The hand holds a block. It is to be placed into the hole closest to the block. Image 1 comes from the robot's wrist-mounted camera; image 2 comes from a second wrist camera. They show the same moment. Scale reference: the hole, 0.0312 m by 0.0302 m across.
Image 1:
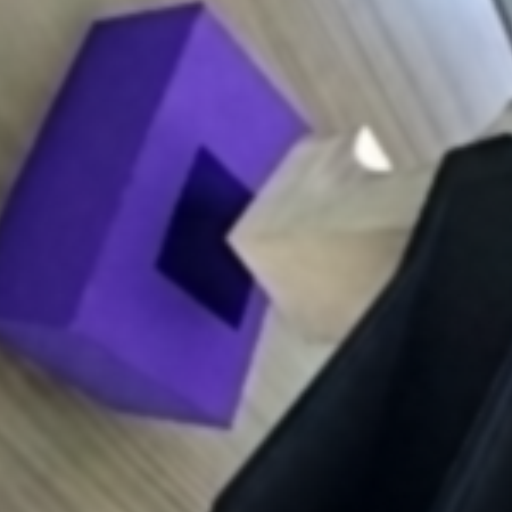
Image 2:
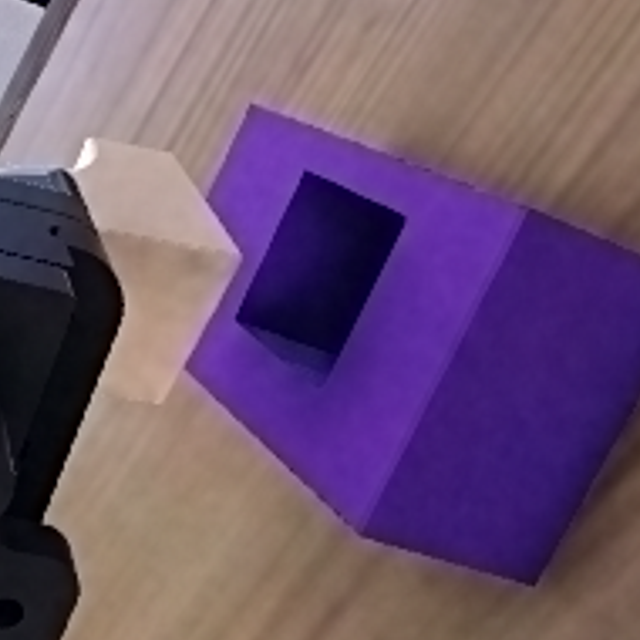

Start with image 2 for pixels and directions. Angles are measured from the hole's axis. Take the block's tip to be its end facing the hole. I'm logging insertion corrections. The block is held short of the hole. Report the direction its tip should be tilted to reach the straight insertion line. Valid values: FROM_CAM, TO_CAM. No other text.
TO_CAM
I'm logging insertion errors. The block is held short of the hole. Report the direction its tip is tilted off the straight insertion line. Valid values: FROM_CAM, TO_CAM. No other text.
FROM_CAM
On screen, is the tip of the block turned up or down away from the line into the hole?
up
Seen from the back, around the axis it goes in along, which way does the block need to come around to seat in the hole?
Counterclockwise
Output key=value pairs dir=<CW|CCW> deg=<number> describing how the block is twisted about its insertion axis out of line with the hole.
dir=CW deg=17
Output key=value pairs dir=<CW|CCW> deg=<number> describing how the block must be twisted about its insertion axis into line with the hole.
dir=CCW deg=17
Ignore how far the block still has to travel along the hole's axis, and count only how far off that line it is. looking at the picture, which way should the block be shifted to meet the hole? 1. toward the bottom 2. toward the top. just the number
2
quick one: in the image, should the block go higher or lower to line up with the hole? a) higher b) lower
a
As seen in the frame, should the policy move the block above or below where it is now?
Above
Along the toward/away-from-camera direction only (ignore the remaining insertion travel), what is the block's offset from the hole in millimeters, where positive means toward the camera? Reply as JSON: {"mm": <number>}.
{"mm": 3.7}
